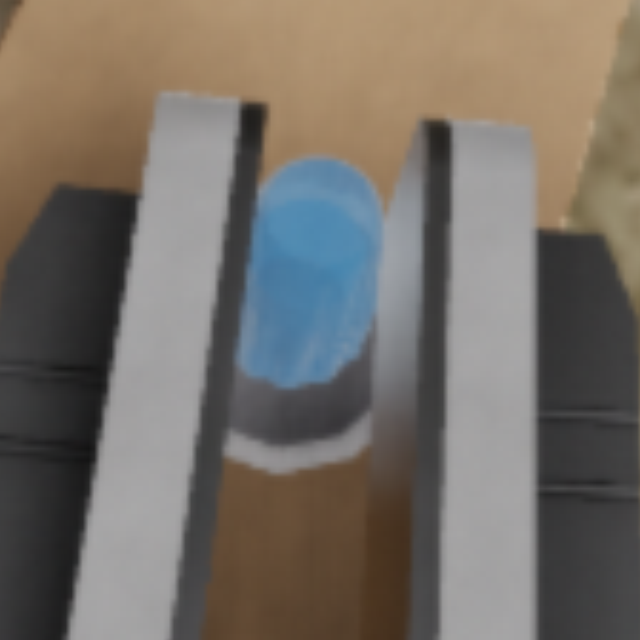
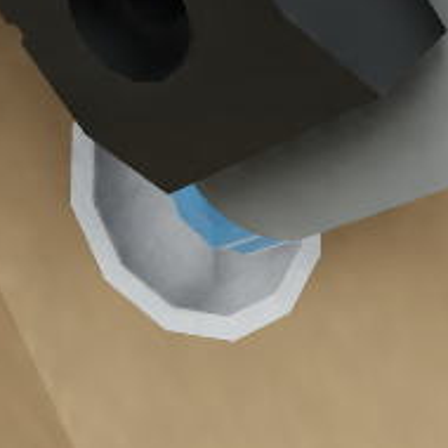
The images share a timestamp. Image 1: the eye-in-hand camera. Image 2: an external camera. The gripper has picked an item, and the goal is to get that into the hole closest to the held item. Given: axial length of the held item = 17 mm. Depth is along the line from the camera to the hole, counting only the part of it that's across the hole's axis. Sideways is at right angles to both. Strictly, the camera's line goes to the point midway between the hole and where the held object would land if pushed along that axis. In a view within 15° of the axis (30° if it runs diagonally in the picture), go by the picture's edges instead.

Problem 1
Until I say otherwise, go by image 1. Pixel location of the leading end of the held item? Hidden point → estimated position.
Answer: [293, 310]
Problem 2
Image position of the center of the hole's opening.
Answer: [290, 320]
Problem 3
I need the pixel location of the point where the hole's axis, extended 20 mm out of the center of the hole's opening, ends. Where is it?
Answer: [316, 227]
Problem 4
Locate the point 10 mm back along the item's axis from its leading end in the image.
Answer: [309, 253]
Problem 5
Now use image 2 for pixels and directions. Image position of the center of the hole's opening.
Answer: [201, 191]
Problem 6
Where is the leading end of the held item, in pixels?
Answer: [229, 170]
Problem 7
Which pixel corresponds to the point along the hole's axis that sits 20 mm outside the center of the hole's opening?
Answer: [426, 63]
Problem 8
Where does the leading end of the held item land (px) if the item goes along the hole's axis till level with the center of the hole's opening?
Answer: [199, 188]
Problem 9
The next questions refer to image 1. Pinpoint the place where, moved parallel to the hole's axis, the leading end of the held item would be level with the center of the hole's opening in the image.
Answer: [289, 324]
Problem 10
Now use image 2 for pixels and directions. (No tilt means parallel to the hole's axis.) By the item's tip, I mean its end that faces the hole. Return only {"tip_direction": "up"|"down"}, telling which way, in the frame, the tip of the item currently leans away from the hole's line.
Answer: {"tip_direction": "up"}
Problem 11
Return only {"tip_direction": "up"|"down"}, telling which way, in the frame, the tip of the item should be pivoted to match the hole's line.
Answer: {"tip_direction": "down"}
